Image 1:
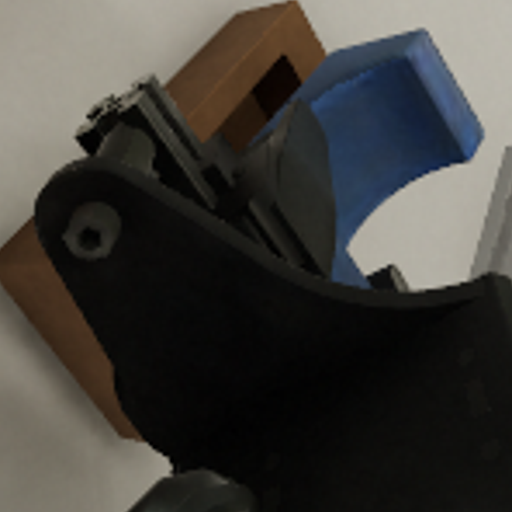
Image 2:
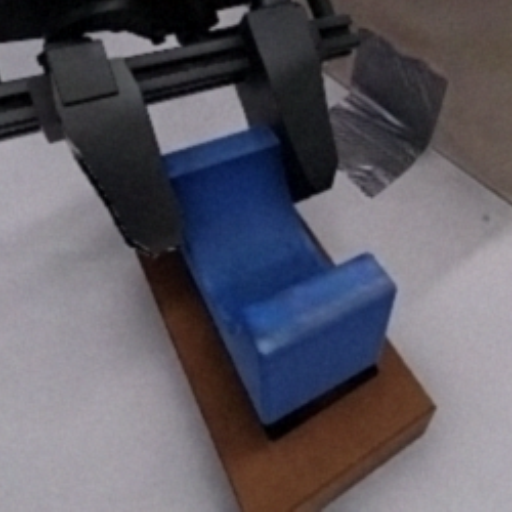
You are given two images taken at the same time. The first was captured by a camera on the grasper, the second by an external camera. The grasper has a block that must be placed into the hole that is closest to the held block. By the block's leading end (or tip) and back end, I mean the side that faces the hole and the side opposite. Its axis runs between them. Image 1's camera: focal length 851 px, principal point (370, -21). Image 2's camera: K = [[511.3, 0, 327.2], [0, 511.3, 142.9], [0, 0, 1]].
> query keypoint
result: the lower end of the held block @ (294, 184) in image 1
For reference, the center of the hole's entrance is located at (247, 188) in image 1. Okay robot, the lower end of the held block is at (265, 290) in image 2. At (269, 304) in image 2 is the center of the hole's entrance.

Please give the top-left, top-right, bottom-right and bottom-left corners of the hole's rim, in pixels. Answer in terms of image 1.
(284, 51), (340, 151), (203, 354), (121, 238)
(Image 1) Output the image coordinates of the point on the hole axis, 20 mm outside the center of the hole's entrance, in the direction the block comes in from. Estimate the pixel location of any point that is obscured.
(316, 183)
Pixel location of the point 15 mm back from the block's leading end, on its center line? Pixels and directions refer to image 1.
(343, 179)
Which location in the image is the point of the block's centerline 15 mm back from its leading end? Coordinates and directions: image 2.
(264, 253)
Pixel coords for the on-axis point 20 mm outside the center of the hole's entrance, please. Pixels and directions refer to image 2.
(265, 264)
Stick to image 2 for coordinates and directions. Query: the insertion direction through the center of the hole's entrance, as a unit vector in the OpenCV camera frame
[-0.02, 0.71, 0.71]
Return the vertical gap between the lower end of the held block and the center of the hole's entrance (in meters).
0.012
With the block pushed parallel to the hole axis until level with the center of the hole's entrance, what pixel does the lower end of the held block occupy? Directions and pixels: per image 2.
(268, 312)
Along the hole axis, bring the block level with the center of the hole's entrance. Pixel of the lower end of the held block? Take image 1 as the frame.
(255, 187)
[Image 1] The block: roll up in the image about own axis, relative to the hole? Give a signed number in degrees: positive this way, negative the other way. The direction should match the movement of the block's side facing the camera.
1
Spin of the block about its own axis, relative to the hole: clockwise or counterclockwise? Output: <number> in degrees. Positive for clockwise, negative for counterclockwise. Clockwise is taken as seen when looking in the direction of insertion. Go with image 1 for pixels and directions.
1
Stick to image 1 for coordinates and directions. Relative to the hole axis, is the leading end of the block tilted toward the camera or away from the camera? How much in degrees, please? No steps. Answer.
6 degrees away
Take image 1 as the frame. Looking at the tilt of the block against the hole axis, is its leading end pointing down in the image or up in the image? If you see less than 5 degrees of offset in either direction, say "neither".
neither
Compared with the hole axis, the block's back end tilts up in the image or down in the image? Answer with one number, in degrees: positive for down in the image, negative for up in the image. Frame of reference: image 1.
-1
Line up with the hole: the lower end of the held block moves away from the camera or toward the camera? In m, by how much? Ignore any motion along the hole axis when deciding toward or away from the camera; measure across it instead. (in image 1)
0.002 m toward
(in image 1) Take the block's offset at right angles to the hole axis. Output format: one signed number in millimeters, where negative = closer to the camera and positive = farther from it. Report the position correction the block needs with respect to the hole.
-2
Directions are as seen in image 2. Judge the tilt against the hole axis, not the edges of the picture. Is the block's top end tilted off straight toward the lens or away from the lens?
Away from the lens, 5 degrees.
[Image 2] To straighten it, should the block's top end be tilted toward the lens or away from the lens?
Toward the lens, 5 degrees.
